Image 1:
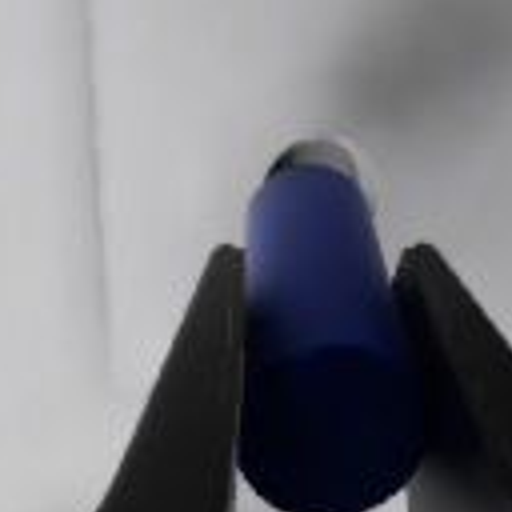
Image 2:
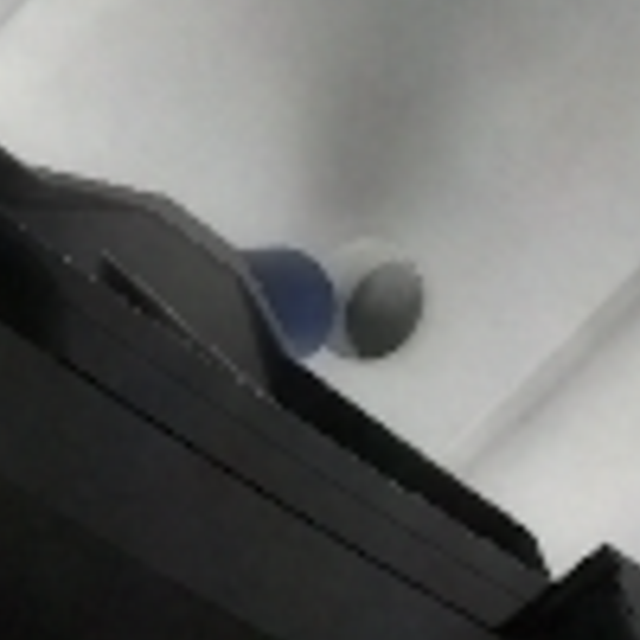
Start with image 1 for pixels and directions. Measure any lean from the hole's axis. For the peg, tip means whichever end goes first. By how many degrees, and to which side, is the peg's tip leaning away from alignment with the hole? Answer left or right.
7 degrees, right

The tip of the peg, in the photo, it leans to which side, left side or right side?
right

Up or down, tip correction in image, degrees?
Down 11°

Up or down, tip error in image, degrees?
Up 11°

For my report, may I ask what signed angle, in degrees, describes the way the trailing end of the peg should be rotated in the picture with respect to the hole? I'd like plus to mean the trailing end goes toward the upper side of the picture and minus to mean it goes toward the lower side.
+11°

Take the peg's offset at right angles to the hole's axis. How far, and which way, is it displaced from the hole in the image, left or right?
5 mm left

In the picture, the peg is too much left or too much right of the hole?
Too much left
